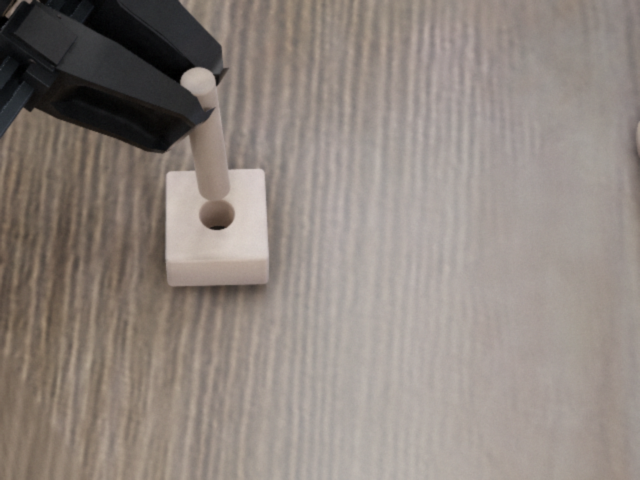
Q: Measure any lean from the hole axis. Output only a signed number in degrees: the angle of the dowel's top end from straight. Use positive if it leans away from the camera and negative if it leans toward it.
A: 2
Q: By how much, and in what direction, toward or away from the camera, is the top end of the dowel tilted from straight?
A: 2° away from the camera
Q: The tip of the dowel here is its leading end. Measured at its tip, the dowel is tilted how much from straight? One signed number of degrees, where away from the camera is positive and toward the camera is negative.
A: -2°
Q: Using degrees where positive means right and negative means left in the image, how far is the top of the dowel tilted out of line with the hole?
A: -3°
